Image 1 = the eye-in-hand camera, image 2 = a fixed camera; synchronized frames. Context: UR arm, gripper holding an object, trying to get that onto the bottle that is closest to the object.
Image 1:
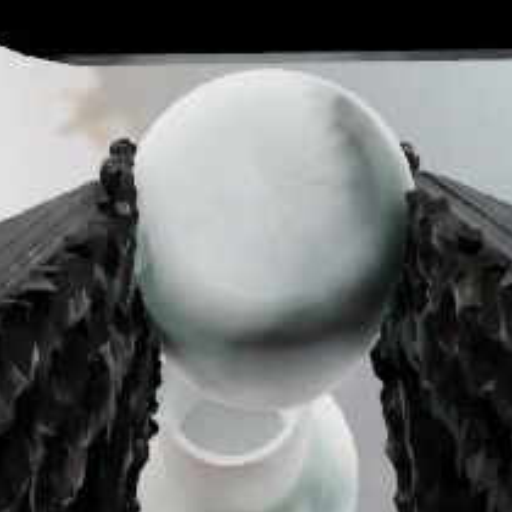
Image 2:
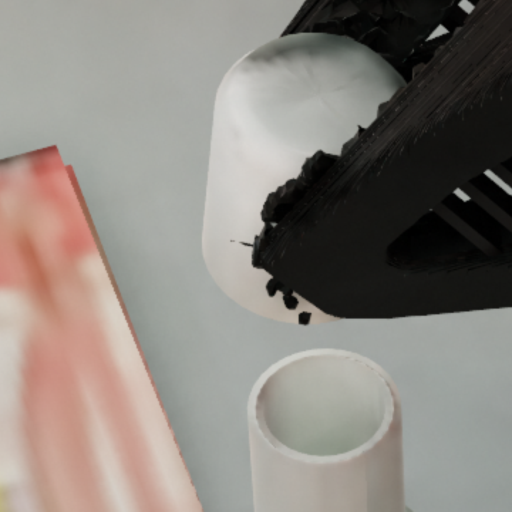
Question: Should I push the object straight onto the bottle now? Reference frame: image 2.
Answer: No. Swing the object's back end 6° left, pivoting on its lower end. Move the object 1.8 mm right and 3.3 mm to the near side. Then push it straight on.
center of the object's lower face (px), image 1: [266, 284]
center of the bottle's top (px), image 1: [232, 387]
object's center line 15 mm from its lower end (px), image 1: [269, 238]
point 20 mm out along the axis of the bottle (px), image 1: [232, 326]
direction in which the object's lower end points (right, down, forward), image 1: [-0.07, 0.50, 0.86]
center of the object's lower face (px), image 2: [300, 247]
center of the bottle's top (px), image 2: [324, 408]
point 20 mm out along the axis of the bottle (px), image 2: [318, 303]
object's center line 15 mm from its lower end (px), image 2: [310, 165]
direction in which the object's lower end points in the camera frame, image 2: [-0.03, 0.66, 0.75]
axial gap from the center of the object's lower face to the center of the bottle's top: 26.5 mm
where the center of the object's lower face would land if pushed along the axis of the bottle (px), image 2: [308, 388]
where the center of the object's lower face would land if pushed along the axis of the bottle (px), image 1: [261, 371]
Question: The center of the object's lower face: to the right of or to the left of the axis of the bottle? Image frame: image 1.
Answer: right
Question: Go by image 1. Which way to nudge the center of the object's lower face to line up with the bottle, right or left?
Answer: left
